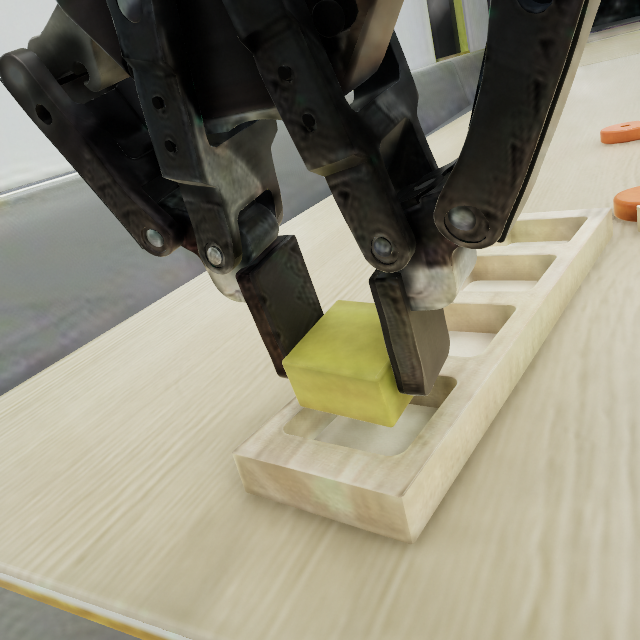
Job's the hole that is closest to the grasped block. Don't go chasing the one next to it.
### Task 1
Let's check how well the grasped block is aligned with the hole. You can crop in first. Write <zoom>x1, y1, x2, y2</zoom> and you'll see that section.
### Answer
<zoom>200, 250, 490, 540</zoom>
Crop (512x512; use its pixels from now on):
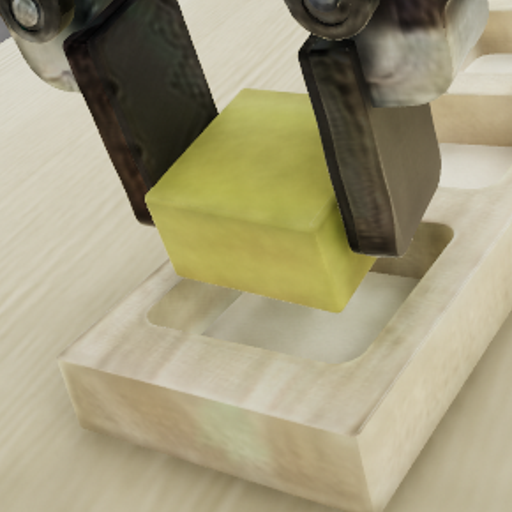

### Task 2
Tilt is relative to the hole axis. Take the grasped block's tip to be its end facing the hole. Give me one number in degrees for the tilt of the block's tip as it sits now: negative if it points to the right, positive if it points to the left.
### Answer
-4°

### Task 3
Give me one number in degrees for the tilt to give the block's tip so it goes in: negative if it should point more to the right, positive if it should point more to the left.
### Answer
+4°

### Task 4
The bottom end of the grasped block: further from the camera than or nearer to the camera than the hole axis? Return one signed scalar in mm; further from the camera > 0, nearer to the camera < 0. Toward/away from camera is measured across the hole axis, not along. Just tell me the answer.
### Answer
4

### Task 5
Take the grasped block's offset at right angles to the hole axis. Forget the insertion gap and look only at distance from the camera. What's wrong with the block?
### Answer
Too far from the camera.

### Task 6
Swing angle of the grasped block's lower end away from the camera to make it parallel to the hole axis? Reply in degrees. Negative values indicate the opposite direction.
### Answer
-10

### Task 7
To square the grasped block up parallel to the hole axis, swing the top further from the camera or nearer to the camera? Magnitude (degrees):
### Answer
further, 10°

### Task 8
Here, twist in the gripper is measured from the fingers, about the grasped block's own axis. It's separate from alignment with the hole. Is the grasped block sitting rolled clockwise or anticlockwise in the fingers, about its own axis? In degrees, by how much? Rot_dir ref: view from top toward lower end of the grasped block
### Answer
clockwise, 5°

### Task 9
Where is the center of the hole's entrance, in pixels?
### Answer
(301, 272)

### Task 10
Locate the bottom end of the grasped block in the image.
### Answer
(300, 232)

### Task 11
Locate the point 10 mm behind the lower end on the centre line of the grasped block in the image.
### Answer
(285, 184)

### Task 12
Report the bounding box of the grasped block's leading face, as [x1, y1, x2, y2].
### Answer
[174, 163, 427, 318]

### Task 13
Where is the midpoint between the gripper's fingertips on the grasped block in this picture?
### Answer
(290, 209)

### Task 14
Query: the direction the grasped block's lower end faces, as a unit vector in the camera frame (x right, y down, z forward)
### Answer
[0.29, 0.81, 0.52]

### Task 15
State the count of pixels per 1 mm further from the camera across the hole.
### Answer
3.2

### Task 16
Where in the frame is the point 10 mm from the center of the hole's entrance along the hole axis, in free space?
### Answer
(288, 218)

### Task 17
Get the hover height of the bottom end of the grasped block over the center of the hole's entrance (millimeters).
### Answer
5 mm

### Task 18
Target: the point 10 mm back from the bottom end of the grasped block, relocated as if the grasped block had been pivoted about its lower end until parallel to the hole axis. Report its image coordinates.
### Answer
(287, 178)

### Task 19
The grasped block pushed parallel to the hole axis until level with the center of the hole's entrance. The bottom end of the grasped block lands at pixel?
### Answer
(307, 259)
